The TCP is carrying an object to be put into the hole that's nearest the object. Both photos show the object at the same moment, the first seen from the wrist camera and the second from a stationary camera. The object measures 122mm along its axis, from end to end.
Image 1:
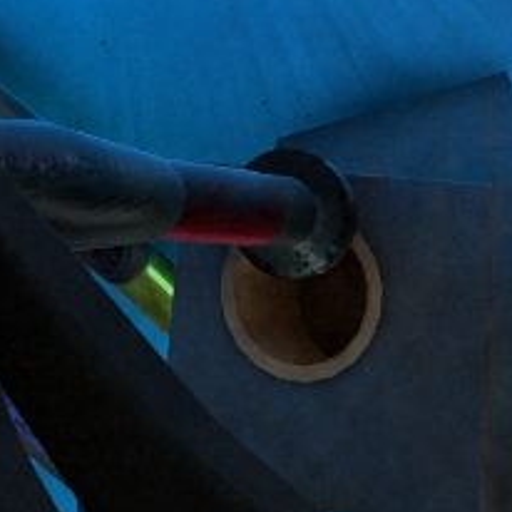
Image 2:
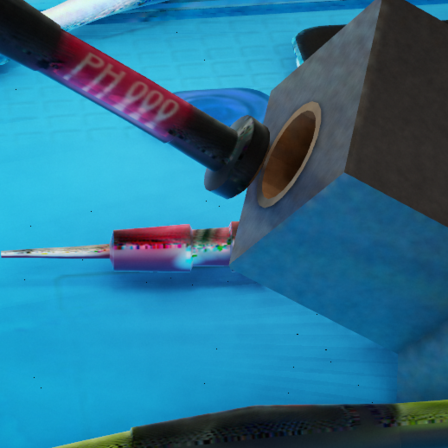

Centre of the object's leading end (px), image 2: [248, 164]
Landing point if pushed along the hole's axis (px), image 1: [310, 215]
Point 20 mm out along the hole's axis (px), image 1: [229, 280]
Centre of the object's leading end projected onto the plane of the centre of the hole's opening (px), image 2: [263, 172]
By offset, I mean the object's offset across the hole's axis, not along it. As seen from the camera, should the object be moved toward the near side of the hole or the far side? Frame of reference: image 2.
near
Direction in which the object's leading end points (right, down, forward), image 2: [0.81, 0.47, 0.35]
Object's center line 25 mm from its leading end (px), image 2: [129, 94]
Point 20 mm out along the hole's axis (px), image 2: [188, 101]
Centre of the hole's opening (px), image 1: [299, 290]
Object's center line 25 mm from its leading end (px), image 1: [214, 206]
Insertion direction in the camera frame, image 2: [0.84, 0.44, 0.32]
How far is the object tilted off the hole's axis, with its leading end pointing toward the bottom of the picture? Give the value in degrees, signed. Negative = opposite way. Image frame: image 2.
3
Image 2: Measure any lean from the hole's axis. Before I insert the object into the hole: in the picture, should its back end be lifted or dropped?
Dropped
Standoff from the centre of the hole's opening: 3 mm
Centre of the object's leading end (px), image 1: [301, 213]
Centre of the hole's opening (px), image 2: [288, 154]
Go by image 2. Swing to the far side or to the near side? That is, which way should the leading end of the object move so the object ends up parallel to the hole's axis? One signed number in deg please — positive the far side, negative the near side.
-2
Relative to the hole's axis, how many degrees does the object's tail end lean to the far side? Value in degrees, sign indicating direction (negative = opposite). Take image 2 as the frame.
-2
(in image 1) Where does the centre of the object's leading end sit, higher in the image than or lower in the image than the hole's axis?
Higher
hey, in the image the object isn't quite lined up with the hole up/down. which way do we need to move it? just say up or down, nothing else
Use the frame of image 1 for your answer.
down
